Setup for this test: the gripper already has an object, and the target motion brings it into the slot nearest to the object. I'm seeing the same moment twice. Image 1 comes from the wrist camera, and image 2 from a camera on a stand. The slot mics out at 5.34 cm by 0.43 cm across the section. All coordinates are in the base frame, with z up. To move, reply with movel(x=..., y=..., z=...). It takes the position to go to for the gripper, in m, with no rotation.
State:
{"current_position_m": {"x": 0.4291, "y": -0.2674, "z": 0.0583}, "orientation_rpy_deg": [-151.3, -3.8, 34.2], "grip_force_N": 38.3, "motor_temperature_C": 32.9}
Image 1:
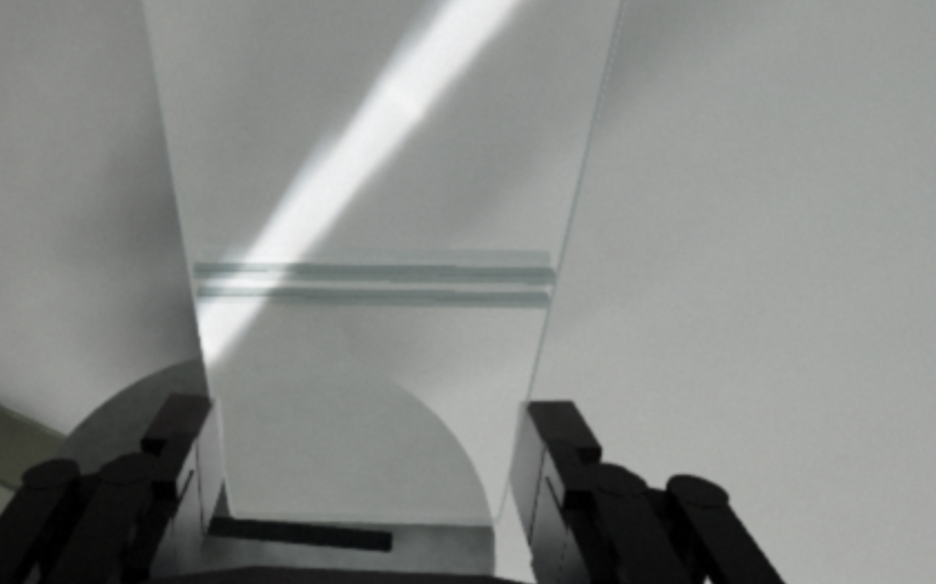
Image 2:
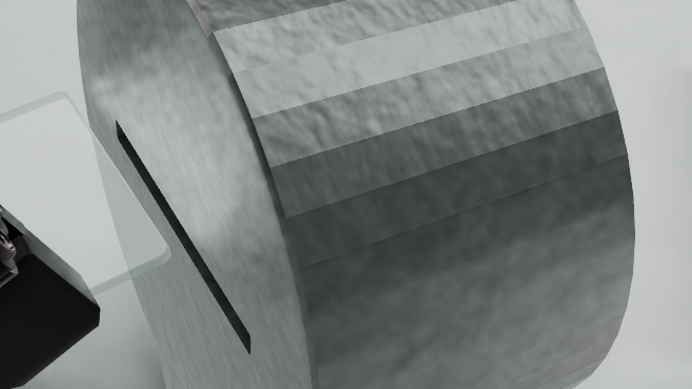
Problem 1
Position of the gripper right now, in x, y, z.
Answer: {"x": 0.4291, "y": -0.2674, "z": 0.0583}
